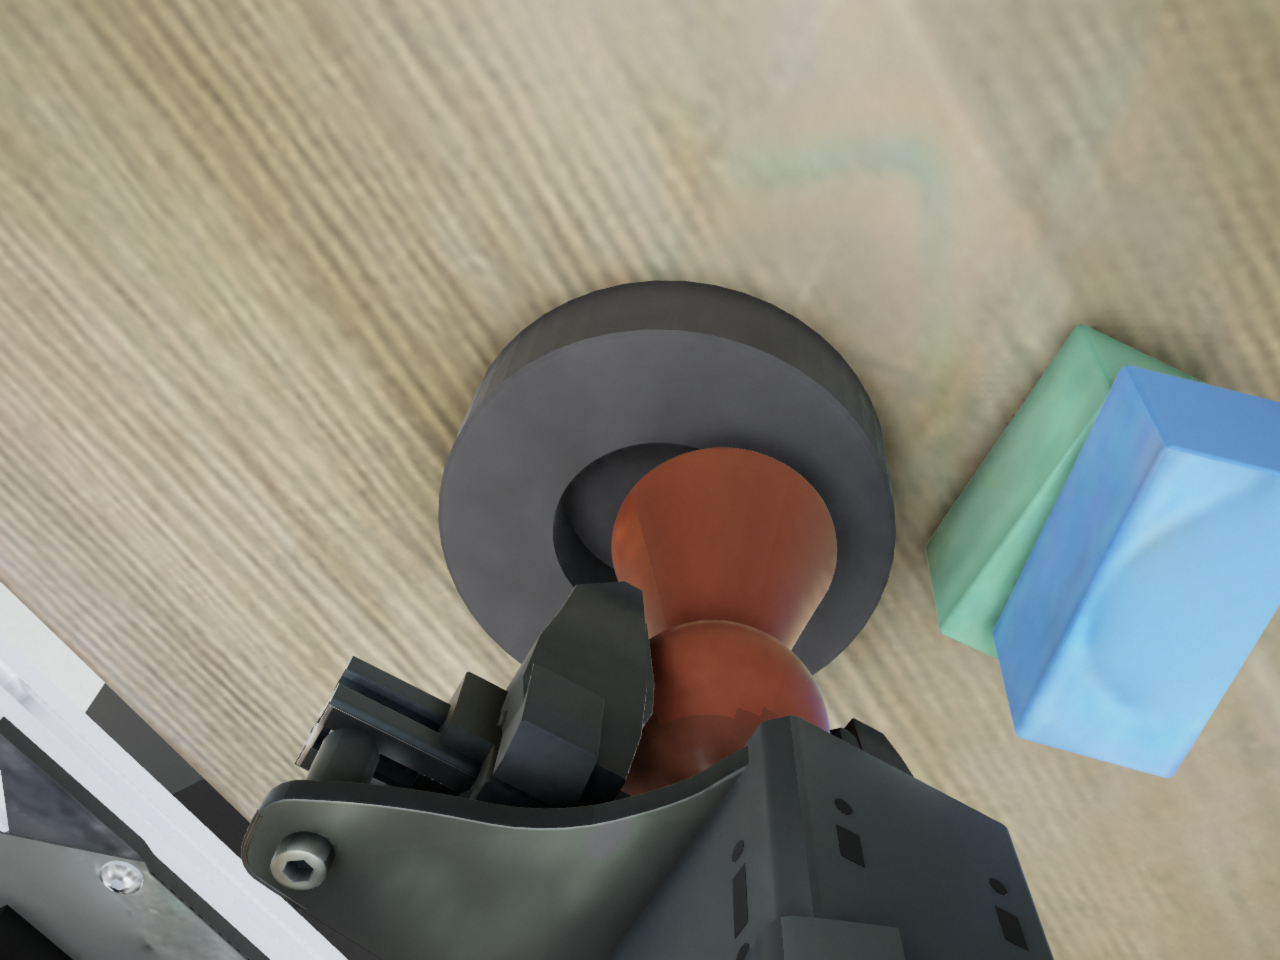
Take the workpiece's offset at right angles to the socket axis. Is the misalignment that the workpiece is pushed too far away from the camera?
No

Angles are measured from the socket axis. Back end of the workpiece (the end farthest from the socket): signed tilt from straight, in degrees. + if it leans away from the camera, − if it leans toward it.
-6°

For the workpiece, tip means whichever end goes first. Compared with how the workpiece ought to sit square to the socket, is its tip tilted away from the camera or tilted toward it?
Away from the camera

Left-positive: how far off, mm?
-11.1 mm
